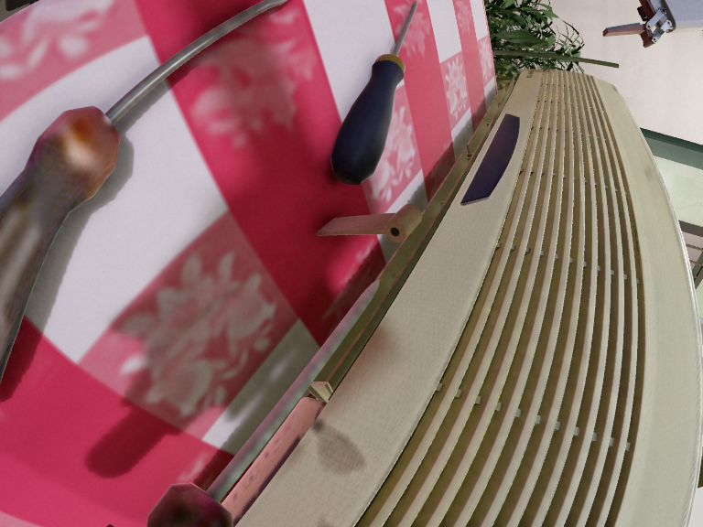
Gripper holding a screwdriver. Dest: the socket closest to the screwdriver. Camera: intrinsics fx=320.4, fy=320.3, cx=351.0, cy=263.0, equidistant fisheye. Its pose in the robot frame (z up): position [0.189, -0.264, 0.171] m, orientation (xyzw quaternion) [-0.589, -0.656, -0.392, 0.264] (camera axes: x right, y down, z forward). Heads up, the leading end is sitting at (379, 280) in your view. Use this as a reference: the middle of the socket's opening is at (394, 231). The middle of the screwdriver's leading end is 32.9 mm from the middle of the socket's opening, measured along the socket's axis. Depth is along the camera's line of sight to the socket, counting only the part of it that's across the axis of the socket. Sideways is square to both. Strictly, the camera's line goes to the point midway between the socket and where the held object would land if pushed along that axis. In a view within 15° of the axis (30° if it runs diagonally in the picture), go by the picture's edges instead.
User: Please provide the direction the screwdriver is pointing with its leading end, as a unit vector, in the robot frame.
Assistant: [-0.52, 0.85, -0.11]
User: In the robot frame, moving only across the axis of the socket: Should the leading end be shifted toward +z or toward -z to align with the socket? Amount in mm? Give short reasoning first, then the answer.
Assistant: Move to the right ≈ -9.4 mm, along [0.53, 0.36, 0.77]
Move further from the camera ≈ 3.5 mm, along [0.63, 0.44, -0.64]
z: -9.4 × 0.77 + 3.5 × -0.64 = -9.5 mm
Answer: -z, 9.5 mm
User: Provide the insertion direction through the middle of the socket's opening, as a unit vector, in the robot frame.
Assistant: [-0.57, 0.82, 0.00]
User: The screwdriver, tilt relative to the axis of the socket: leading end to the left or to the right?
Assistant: Left
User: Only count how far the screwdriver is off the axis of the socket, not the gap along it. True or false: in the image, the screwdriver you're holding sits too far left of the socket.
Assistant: False
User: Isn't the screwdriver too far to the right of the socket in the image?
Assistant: Yes
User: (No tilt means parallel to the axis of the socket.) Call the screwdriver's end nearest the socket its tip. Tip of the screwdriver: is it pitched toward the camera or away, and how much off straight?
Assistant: Away, 6°
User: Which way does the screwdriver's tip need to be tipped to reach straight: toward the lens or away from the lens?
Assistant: Toward the lens, by 6°.
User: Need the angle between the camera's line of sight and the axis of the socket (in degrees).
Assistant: 43°
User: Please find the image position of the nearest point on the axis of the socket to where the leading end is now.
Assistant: (359, 269)
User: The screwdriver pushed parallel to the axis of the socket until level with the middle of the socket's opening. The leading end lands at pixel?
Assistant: (412, 240)
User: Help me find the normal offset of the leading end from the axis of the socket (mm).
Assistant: 10.1 mm
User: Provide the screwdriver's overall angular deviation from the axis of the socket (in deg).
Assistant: 7°
